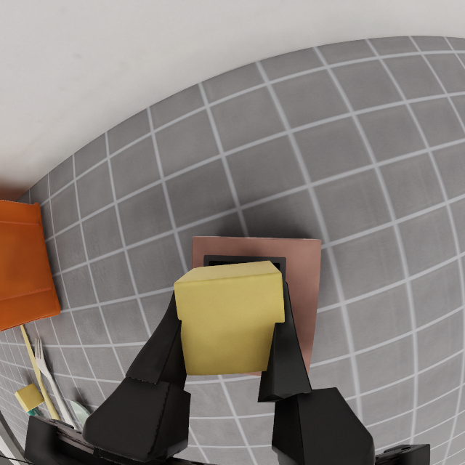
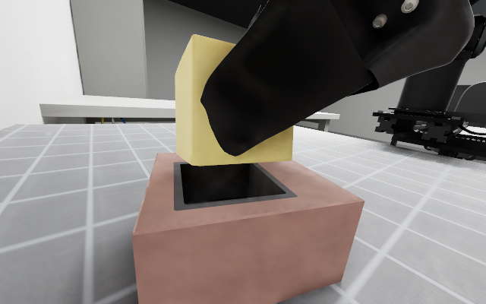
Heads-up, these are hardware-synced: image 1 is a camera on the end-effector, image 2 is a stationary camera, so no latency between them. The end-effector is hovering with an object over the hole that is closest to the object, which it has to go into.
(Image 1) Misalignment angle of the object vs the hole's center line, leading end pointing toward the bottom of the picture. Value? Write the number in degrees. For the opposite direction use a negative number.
0
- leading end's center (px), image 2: [228, 157]
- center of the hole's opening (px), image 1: [242, 297]
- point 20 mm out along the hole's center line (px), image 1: [232, 309]
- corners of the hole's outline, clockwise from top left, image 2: [180, 163], [250, 161], [286, 193], [182, 204]
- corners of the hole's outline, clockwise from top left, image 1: [208, 259], [280, 263], [276, 333], [208, 326]
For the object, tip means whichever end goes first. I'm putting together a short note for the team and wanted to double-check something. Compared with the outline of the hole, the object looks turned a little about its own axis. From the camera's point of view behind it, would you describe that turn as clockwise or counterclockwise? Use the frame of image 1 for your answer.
Counterclockwise
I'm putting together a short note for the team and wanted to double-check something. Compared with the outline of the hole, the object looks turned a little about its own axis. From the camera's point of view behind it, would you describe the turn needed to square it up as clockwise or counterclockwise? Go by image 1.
Clockwise
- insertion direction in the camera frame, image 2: [-0.08, 0.96, 0.27]
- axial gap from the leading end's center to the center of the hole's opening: 8.9 mm
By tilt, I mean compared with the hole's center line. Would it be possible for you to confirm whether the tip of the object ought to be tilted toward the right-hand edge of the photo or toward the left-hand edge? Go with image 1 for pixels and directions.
It ought to be tilted toward the right-hand edge.
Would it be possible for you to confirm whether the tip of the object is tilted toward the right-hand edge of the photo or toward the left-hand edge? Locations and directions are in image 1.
It is tilted toward the left-hand edge.
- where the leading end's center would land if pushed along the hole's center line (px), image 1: [239, 296]
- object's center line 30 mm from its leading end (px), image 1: [231, 325]
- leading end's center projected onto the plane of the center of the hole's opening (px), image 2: [226, 178]
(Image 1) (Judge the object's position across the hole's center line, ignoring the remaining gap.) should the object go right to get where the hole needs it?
yes
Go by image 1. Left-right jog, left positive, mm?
-1.6 mm
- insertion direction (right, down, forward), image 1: [0.24, 0.01, 0.97]
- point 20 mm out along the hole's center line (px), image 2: [229, 128]
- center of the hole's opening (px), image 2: [226, 176]
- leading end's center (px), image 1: [234, 301]
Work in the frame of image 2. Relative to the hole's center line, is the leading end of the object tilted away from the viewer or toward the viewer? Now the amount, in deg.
toward, 11°
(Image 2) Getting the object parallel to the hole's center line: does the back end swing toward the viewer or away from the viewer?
toward
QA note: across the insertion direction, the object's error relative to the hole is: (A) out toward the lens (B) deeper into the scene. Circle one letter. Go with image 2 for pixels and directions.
A
